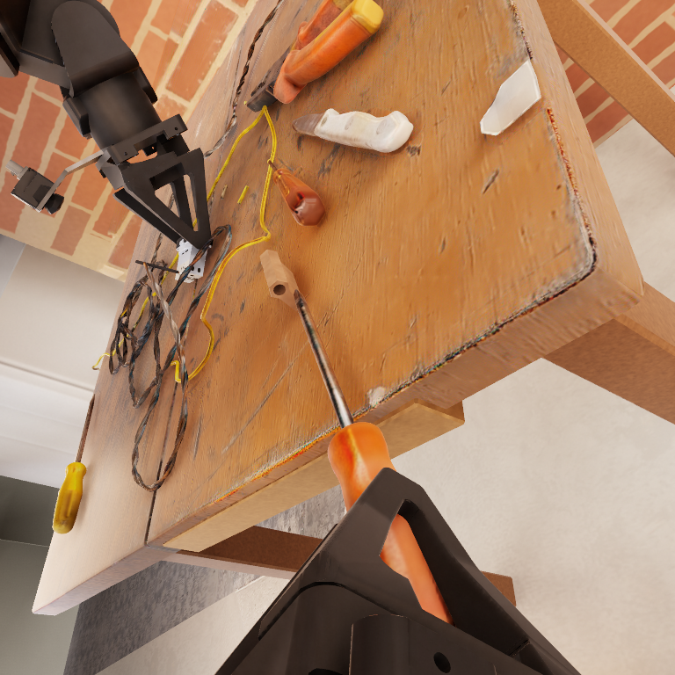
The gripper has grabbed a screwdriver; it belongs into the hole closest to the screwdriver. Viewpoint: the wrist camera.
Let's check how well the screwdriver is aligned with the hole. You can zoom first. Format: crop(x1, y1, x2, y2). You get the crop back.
crop(240, 230, 340, 330)
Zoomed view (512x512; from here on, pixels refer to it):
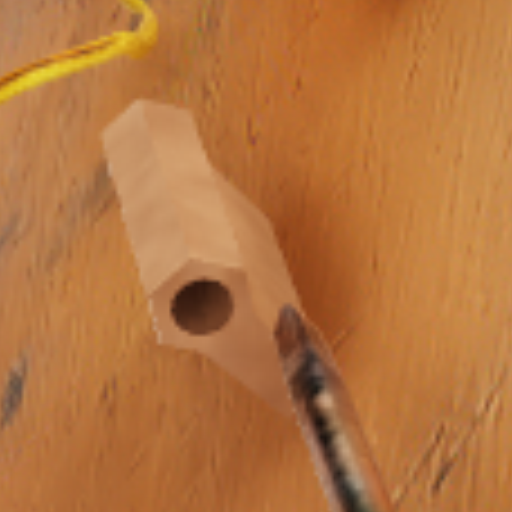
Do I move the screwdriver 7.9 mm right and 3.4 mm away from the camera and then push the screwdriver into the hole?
Not yet. That move goes the wrong way. Move the screwdriver 7.9 mm left and 3.4 mm away from the camera. Then guide it straight in.
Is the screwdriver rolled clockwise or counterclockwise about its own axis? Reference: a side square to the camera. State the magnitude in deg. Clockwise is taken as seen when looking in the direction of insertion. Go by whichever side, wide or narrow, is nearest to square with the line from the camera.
counterclockwise, 25°
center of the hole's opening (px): (202, 307)
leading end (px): (286, 307)
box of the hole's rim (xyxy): [170, 278, 234, 335]
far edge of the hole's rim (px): (212, 333)
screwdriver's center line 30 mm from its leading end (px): (351, 476)
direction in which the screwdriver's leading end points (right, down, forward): [-0.25, -0.57, 0.78]
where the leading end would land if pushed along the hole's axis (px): (267, 254)
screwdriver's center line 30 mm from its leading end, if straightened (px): (347, 472)
